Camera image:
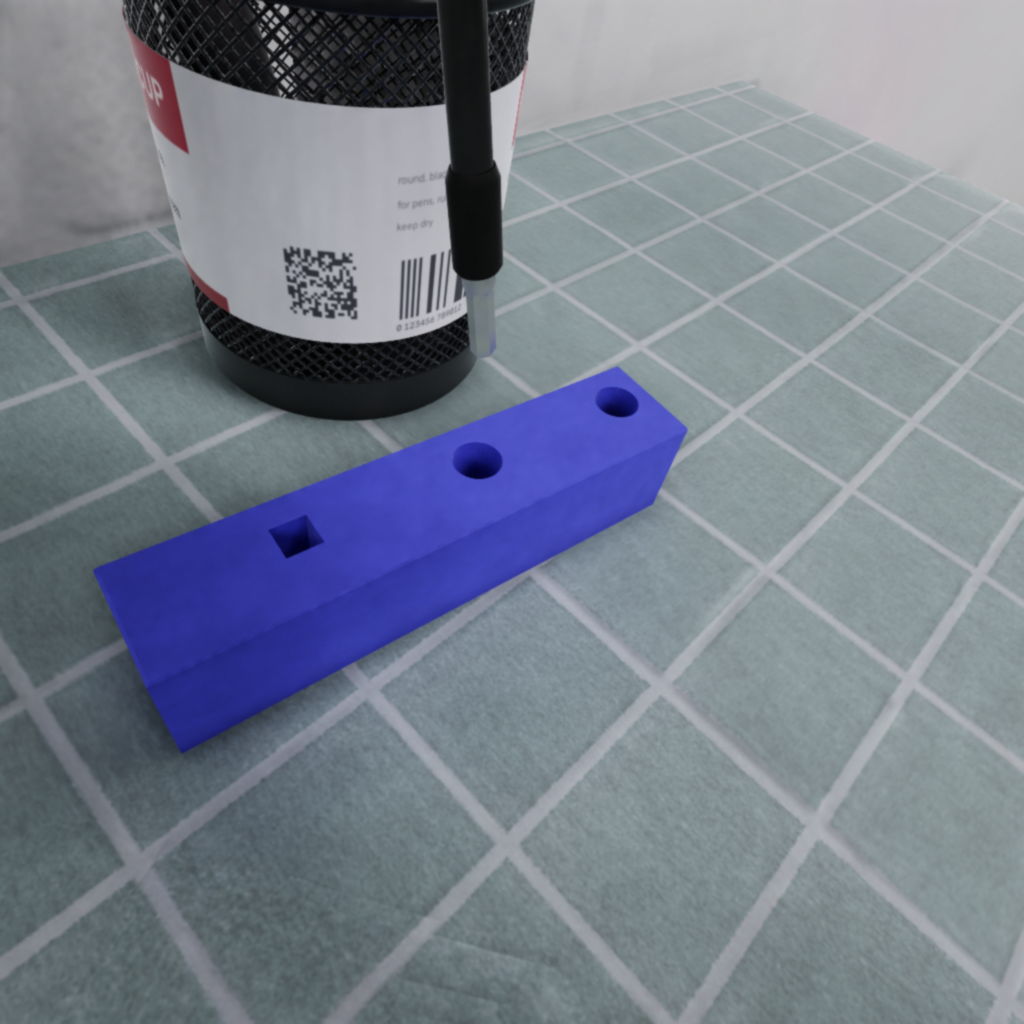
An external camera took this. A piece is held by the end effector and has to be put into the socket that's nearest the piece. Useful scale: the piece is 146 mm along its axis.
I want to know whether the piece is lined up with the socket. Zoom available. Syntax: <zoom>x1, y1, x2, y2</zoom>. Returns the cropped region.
<zoom>340, 130, 770, 560</zoom>
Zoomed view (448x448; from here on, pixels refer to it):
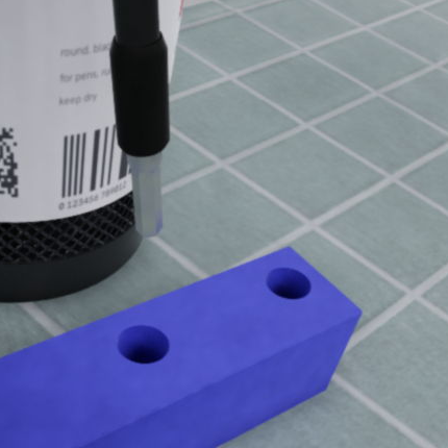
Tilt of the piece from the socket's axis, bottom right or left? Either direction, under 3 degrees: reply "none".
right
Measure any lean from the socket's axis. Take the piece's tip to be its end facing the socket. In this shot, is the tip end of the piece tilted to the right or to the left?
It's tilted to the right.
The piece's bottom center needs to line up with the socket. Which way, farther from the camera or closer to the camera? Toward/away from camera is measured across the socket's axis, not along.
farther
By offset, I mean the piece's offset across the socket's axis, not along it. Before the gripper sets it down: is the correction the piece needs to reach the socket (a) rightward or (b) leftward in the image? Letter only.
a
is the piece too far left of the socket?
yes
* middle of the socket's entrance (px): (143, 344)
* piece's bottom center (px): (149, 232)
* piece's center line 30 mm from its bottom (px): (135, 48)
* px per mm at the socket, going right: 5.0
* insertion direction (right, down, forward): [-0.15, 0.64, 0.76]
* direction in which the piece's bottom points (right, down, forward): [0.03, 0.65, 0.76]
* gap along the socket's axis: 30 mm
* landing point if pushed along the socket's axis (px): (130, 355)
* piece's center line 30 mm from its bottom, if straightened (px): (176, 52)
